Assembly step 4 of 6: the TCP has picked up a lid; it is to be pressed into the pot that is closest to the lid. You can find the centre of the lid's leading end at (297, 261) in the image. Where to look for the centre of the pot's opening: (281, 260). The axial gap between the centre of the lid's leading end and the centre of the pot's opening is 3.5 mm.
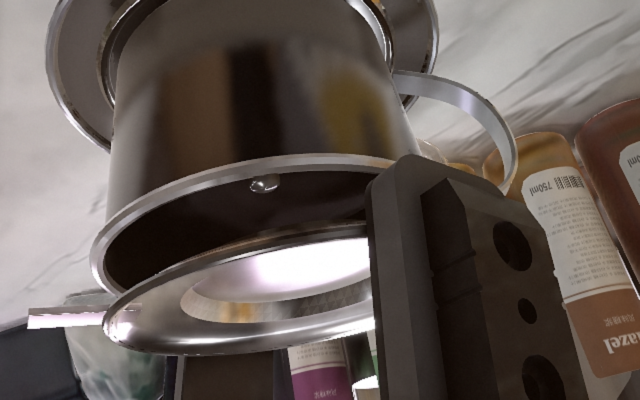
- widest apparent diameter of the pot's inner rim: 341 px
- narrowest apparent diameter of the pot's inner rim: 133 px
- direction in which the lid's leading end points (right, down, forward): [-0.19, -0.89, 0.41]
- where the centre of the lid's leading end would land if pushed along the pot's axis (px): (294, 245)

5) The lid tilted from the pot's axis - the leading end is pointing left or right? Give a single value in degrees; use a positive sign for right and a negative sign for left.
-0.8

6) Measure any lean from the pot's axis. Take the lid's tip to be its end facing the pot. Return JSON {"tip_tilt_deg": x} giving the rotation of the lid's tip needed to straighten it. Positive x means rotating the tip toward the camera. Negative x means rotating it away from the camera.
{"tip_tilt_deg": -2.9}

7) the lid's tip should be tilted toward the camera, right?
no

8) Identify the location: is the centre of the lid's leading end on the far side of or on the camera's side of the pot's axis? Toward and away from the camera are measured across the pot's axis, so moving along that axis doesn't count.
camera's side

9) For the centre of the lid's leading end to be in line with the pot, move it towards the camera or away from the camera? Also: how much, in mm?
6.7 mm away
